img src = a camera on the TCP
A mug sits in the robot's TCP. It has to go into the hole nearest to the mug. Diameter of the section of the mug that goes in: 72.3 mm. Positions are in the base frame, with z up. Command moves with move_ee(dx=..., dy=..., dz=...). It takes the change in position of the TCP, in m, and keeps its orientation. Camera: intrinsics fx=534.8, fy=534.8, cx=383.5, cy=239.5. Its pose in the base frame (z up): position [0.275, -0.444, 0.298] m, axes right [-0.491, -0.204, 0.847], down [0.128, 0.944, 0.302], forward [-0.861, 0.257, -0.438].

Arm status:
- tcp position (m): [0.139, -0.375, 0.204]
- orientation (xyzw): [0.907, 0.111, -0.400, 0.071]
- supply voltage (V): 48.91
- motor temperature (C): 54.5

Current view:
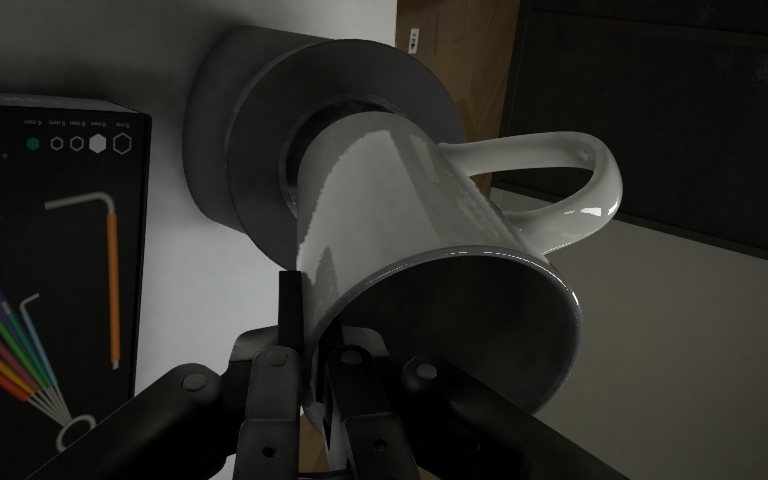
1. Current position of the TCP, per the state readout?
[0.139, -0.375, 0.204]
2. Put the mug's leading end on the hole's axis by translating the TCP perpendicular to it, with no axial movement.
move_ee(dx=0.000, dy=0.000, dz=0.000)
